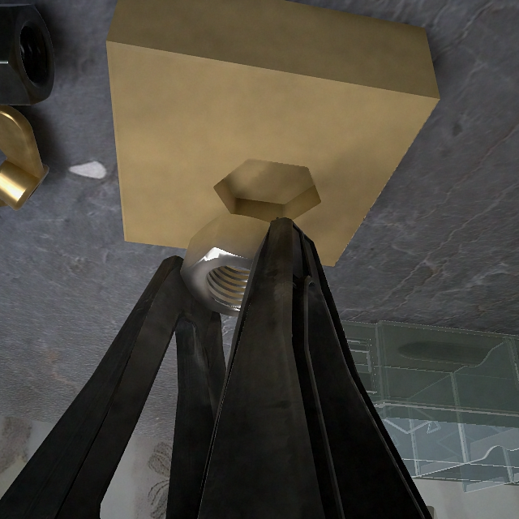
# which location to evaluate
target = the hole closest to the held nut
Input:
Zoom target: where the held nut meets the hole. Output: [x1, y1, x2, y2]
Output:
[110, 100, 390, 380]
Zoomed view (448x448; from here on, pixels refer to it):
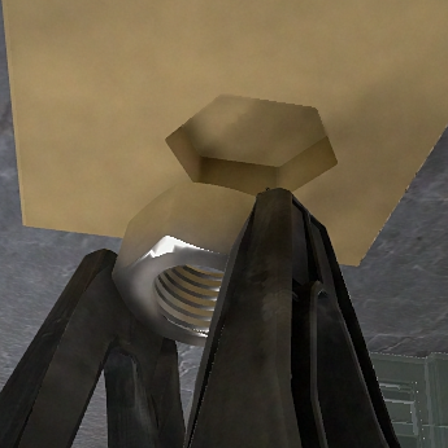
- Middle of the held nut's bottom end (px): (214, 237)
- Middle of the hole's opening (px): (252, 151)
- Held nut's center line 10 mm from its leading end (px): (203, 287)
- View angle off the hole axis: 52°
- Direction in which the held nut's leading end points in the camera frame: [0.15, -0.75, 0.64]
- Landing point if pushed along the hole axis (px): (220, 138)
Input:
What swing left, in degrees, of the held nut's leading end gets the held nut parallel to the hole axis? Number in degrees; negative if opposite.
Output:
7
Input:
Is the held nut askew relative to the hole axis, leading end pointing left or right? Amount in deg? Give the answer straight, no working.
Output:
Right, 7°
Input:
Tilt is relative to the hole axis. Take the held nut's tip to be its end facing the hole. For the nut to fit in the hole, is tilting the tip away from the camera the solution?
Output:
No
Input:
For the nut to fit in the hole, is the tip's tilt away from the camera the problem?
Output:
Yes
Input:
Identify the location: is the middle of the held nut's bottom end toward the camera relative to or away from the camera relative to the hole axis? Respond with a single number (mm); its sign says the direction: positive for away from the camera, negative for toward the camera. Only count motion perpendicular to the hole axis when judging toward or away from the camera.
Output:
-3
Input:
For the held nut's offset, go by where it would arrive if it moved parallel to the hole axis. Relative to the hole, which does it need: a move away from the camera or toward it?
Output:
away
